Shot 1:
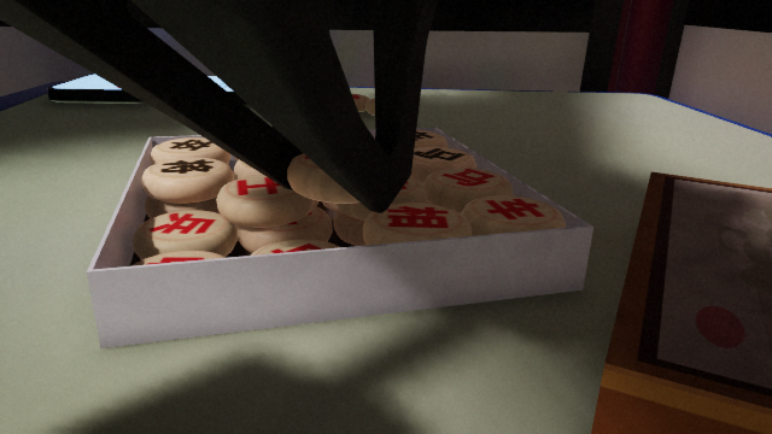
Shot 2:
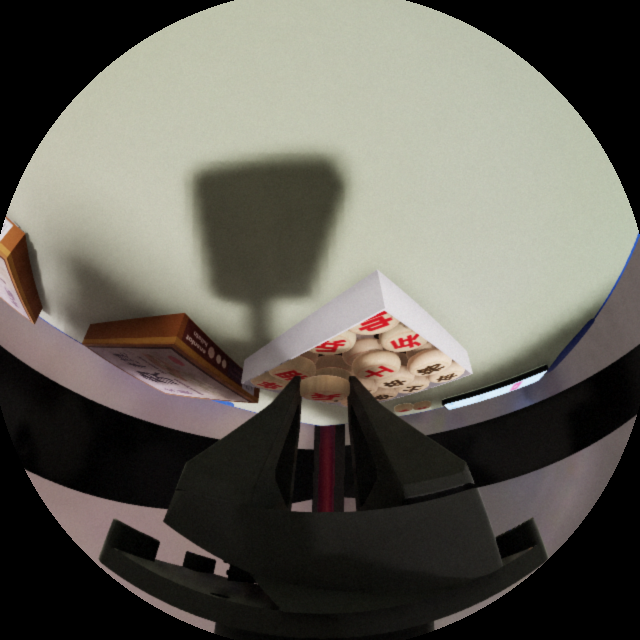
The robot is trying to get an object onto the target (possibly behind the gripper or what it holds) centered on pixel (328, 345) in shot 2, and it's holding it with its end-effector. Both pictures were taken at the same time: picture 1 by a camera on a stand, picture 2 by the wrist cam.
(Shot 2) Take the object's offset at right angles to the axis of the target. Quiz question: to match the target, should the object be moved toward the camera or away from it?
Toward it
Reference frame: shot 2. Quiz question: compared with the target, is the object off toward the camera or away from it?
Away from it
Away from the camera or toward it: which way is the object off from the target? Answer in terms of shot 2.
away
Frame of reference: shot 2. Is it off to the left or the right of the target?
left
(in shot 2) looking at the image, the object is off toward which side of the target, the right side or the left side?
the left side
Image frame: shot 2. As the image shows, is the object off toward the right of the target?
No
